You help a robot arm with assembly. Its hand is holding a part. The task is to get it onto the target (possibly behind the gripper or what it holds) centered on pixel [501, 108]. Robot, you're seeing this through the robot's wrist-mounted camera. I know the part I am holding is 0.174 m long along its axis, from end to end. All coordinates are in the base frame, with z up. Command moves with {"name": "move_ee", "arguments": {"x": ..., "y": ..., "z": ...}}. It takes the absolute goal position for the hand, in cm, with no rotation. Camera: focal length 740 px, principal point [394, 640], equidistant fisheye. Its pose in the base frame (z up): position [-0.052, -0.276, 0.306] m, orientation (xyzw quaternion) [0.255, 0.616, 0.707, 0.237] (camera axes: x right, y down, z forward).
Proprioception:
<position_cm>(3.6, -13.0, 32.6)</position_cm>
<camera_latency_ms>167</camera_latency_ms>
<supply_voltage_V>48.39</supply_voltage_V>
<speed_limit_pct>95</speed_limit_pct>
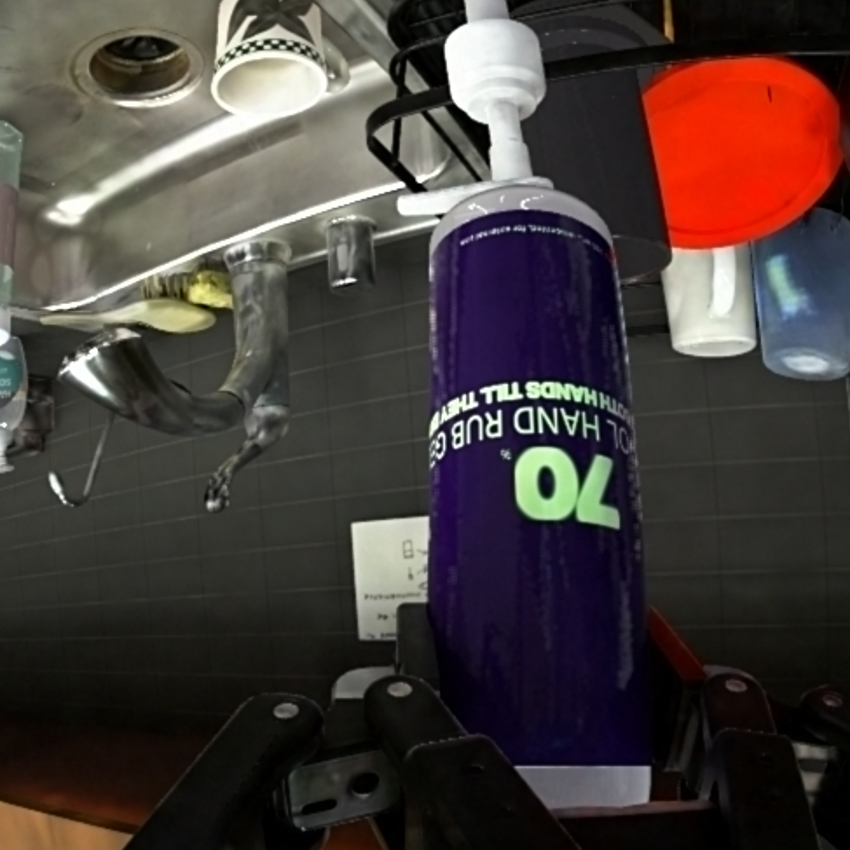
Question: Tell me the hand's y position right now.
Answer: -13.0
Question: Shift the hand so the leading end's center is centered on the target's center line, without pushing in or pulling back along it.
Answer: {"name": "move_ee", "arguments": {"x": 3.6, "y": -13.1, "z": 32.6}}
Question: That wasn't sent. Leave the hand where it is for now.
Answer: {"name": "move_ee", "arguments": {"x": 3.6, "y": -13.0, "z": 32.6}}
